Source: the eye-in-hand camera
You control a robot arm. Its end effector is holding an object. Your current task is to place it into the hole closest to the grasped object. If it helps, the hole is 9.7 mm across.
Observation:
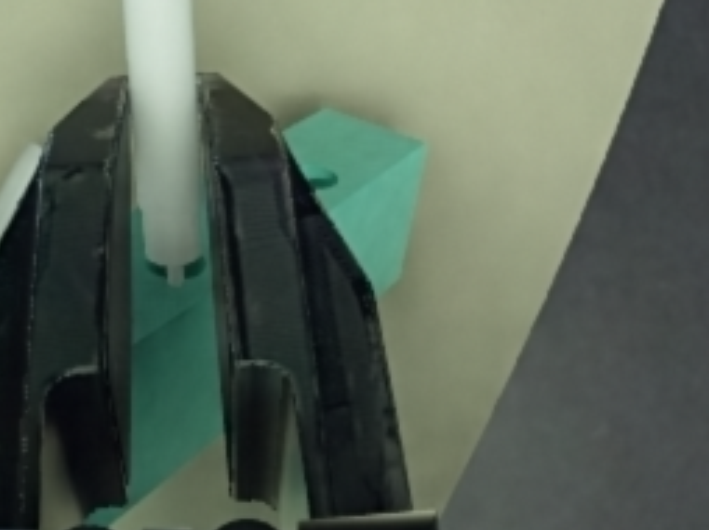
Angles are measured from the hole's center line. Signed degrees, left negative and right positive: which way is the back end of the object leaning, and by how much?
-8°

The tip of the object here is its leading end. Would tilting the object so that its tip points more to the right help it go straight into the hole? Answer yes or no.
no

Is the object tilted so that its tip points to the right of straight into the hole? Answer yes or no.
yes

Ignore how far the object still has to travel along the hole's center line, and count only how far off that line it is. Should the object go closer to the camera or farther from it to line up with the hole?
Farther

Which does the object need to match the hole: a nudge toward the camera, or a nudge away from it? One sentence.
It needs a nudge away from the camera.

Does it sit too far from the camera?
No.
